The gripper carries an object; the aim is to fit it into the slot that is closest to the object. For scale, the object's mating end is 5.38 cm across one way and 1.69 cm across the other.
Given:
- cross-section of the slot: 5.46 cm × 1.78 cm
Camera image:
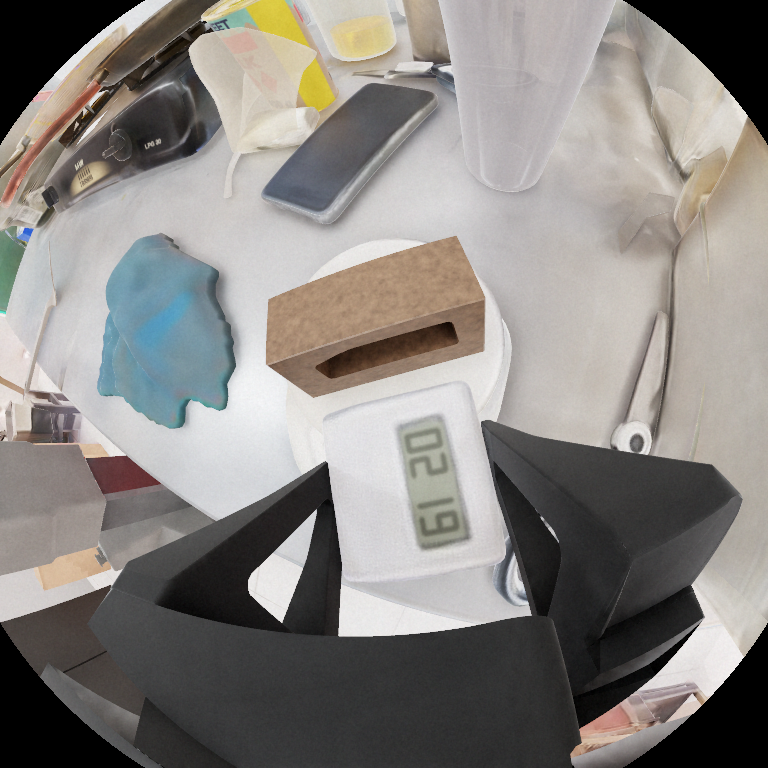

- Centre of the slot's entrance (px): (385, 351)
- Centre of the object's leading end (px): (394, 400)
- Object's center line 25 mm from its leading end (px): (408, 472)
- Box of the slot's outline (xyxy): [315, 322, 458, 377]
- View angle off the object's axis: 73 degrees
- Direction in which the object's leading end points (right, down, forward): [-0.17, -0.92, 0.35]
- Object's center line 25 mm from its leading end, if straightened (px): (408, 471)
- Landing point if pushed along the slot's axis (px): (385, 354)
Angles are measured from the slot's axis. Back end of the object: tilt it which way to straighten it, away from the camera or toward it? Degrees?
Toward the camera, 4°
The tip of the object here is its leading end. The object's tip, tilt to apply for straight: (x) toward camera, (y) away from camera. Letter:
y
